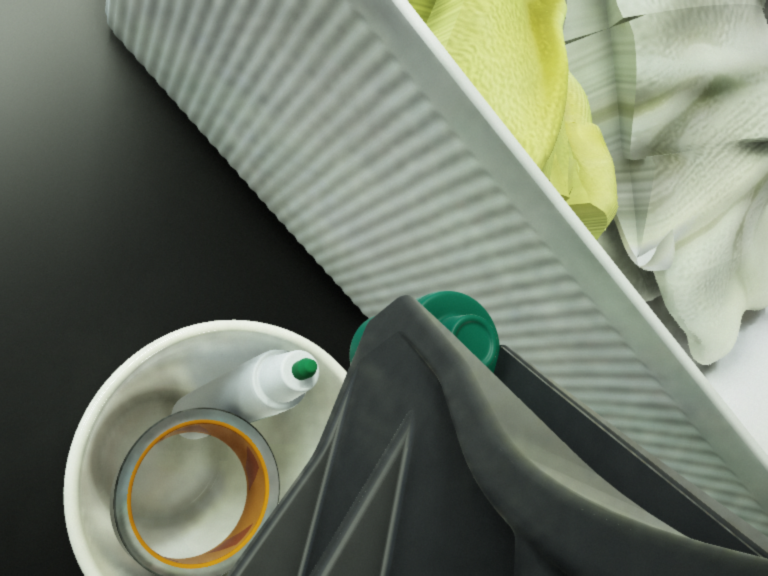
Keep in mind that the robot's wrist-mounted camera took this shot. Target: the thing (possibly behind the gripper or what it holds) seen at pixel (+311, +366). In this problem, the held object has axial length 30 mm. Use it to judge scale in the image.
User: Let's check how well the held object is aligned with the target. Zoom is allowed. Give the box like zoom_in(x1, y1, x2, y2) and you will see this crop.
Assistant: zoom_in(230, 250, 430, 450)
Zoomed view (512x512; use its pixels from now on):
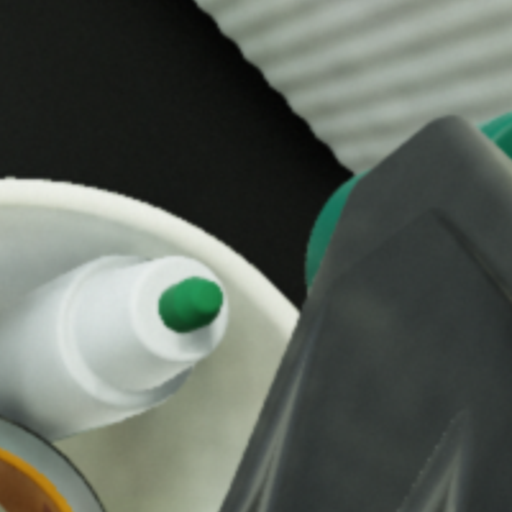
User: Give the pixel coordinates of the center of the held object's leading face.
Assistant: [402, 273]
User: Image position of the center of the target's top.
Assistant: [209, 298]
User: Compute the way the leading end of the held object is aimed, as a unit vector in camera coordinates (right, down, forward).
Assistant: [-0.46, 0.18, 0.87]
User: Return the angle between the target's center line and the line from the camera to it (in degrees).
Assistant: 22°
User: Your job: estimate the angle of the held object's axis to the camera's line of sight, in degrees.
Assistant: 28°
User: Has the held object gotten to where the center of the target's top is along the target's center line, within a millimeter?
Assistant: no
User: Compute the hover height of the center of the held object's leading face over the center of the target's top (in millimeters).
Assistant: 43 mm
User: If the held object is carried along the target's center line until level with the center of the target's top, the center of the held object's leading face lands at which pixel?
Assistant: [194, 308]
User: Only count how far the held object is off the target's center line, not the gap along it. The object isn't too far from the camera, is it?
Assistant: No, it isn't.
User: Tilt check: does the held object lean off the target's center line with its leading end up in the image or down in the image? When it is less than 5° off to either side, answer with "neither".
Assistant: neither
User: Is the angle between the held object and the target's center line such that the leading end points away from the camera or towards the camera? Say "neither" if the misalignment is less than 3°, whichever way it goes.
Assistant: neither
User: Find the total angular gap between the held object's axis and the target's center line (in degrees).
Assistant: 1°
